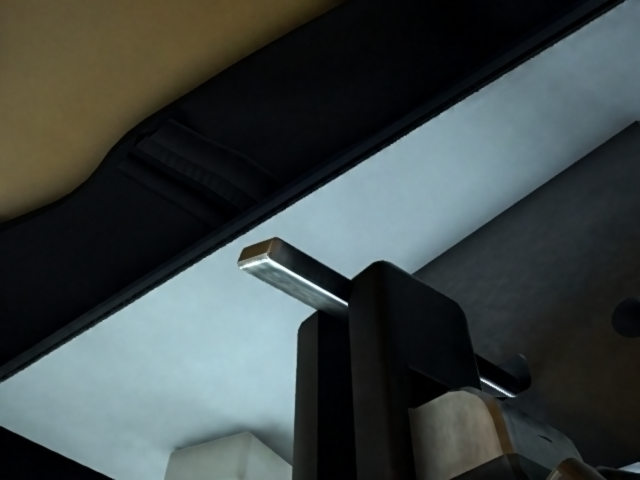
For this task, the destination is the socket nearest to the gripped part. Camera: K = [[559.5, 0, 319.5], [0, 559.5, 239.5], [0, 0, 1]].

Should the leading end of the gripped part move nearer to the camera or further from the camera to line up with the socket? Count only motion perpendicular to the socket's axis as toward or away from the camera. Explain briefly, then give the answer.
Leading end at (498, 388), socket at (497, 383)
Gap along the axis ≈ 1.9 mm
Pushed straight in, it lands at (504, 391)
Its miss has a component of 9.9 px nearer to the camera
Scale that way ≈ 3.97 px/mm
Offset = 9.9 / 3.97 = 2.5 mm
So: Further

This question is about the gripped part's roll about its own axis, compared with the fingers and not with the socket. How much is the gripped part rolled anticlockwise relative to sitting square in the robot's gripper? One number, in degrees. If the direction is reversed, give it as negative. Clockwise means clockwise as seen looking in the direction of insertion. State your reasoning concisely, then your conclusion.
Across its leading end, its midline runs from (496, 397) to (499, 378)
Square in the fingers, that would run from (500, 396) to (495, 379)
So it's rolled about 28° clockwise
So: -28

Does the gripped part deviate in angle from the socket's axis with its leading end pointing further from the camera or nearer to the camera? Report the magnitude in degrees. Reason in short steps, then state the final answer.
Leading end at (498, 388)
50 mm back along its center line: (299, 276)
If it were straight, that would be at (302, 265)
The difference has a component of 3.5 px nearer to the camera
At about 2.65 px/mm, that's 3.5 / 2.65 = 1.3 mm
Its back end leans asin(1.3 / 50) = 1° that way, so its leading end points further from the camera
So: 1° further

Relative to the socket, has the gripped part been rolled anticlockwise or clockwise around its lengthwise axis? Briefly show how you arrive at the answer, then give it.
Across its leading end, its midline runs from (496, 397) to (499, 378)
Matched to the socket, that would run from (500, 396) to (496, 379)
So it's rolled about 26° clockwise
So: Clockwise

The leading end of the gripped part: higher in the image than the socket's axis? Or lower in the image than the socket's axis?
Lower

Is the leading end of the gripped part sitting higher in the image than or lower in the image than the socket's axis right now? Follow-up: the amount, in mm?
0.7 mm lower

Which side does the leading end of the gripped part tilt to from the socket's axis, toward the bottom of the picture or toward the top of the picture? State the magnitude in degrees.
2° up

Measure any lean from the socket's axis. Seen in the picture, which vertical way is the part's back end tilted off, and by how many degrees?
Down, 2°

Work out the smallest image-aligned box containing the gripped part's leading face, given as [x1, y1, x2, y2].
[475, 378, 522, 398]

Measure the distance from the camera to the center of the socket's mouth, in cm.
12.2 cm

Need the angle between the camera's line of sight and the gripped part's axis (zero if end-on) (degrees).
41

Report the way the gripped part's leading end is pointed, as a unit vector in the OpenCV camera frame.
[0.76, 0.47, 0.44]

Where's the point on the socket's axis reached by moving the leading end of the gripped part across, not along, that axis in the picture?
(491, 379)
